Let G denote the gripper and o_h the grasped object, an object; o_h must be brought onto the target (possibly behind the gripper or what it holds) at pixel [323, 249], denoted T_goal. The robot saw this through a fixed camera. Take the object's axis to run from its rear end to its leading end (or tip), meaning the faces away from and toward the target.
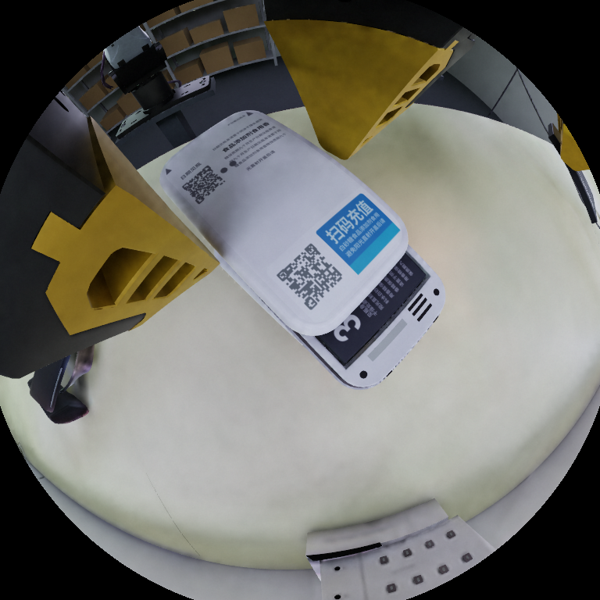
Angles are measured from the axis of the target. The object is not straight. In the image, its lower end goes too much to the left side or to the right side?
left
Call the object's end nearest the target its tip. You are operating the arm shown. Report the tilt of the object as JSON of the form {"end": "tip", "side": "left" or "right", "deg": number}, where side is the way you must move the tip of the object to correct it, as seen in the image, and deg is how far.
{"end": "tip", "side": "right", "deg": 6}
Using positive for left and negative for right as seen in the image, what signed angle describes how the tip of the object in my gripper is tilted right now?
6°
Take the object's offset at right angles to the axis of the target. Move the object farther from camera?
No
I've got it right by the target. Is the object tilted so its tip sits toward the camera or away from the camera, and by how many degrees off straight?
Tip away from the camera, 6°
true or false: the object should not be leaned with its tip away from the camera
true
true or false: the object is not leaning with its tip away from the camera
false
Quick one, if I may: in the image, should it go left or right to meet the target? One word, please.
right
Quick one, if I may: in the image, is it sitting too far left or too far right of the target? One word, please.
left
